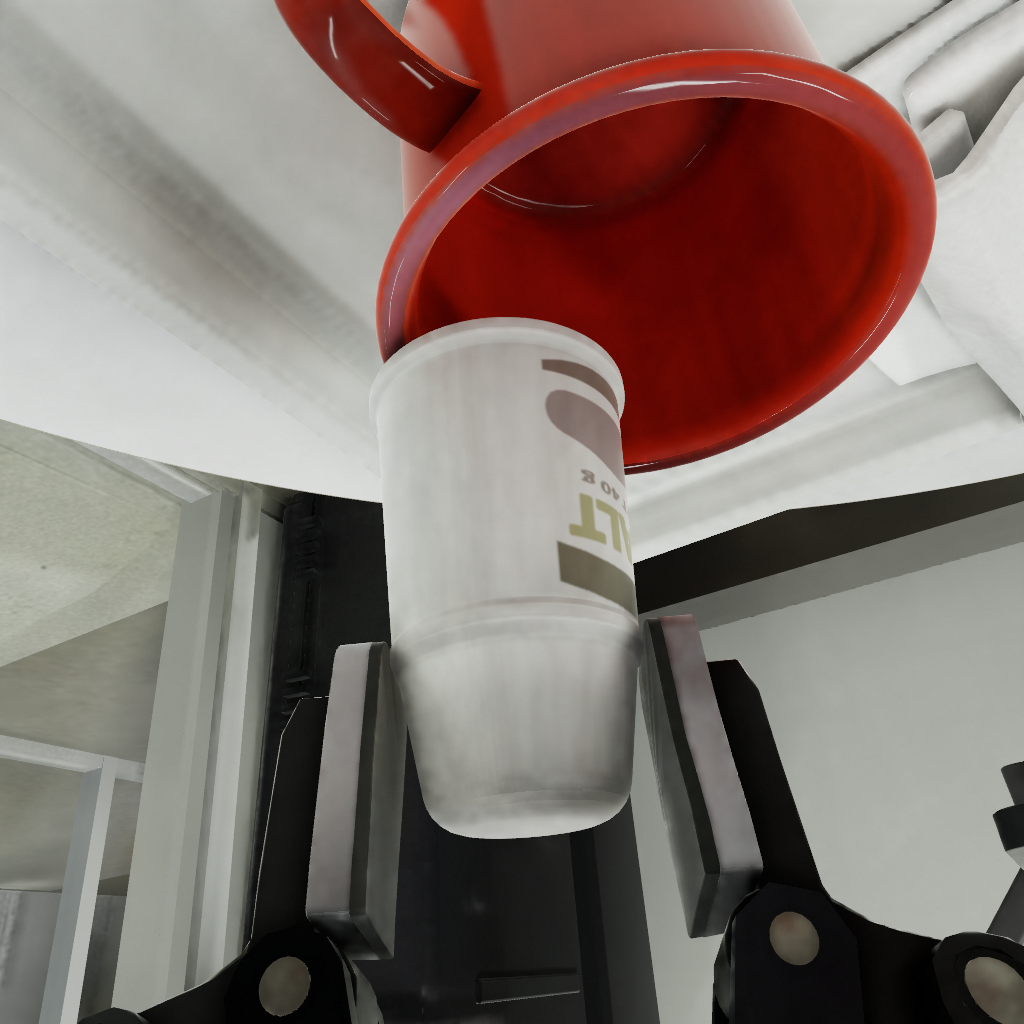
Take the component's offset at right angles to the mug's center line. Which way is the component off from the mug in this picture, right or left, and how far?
Left, 29.0 mm
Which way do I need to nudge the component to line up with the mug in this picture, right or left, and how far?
Right, 29.0 mm
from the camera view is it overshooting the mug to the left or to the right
to the left
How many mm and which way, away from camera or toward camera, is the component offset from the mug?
8.4 mm away from the camera.
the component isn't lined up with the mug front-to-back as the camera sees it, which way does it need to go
forward, toward the camera
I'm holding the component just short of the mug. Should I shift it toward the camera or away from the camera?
I should shift it toward the camera.
